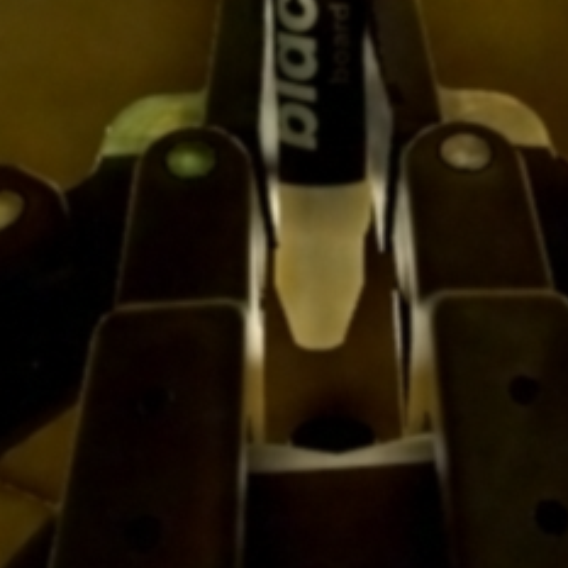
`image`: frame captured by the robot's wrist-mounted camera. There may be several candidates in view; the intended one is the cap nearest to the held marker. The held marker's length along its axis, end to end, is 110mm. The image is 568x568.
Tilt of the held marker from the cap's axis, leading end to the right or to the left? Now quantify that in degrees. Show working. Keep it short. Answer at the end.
Leading end at [319, 338]
50 mm back along its center line: [319, 40]
If it were straight, that would be at [320, 40]
The difference has a component of 0.8 px to the left
At about 6.37 px/mm, that's 0.8 / 6.37 = 0.1 mm
Its tail end leans asin(0.1 / 50) = 0° that way
Answer: 0 degrees
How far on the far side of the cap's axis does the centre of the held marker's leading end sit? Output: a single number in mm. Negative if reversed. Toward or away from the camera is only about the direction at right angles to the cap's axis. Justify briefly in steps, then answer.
Leading end at [319, 338], cap at [332, 439]
Gap along the axis ≈ 19.5 mm
Pushed straight in, it lands at [318, 445]
Its miss has a component of 5.8 px nearer to the camera
Scale that way ≈ 3.21 px/mm
Offset = 5.8 / 3.21 = 1.8 mm
Answer: -1.8
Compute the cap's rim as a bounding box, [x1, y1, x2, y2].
[290, 417, 374, 463]
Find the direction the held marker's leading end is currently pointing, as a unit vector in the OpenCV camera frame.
[-0.01, 0.98, 0.18]
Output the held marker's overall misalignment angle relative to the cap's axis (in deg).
0
